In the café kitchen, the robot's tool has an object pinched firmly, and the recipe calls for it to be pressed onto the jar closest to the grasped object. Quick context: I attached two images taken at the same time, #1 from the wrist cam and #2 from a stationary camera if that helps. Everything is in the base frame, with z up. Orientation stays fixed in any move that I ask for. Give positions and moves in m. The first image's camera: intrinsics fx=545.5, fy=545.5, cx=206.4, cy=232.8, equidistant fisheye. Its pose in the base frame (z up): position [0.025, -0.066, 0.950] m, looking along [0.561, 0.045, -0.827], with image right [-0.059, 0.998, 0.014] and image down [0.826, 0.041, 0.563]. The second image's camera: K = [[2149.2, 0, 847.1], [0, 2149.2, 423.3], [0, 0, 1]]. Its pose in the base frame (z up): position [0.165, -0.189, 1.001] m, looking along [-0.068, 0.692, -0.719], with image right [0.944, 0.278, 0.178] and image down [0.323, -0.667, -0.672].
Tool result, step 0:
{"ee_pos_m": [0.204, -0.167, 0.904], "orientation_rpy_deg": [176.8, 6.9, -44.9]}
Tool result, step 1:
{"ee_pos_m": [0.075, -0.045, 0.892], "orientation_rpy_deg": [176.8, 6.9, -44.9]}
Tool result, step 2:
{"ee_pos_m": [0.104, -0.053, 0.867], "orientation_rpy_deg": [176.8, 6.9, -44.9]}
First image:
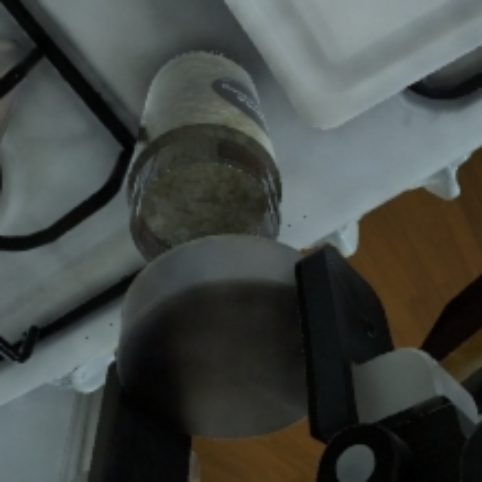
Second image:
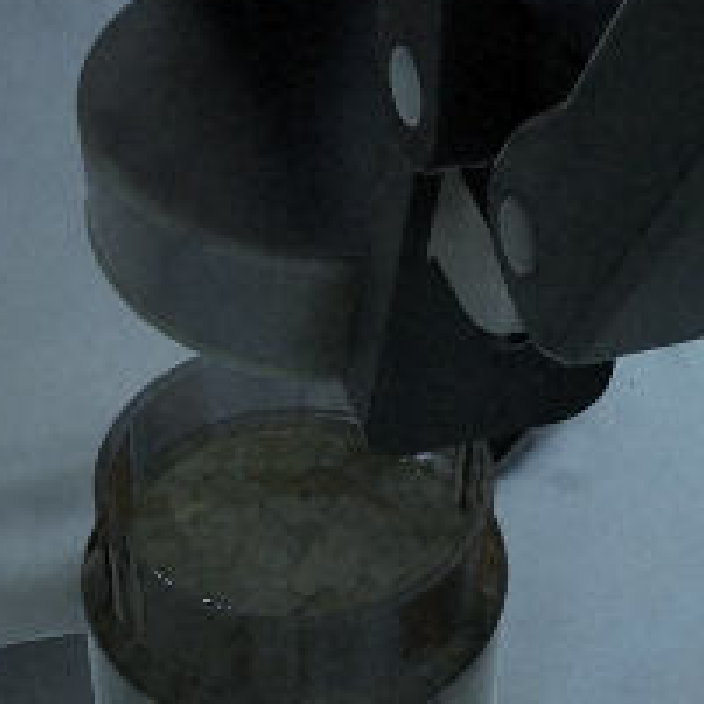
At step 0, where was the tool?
[0.204, -0.167, 0.904]

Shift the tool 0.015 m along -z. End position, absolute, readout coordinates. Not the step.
[0.104, -0.053, 0.852]
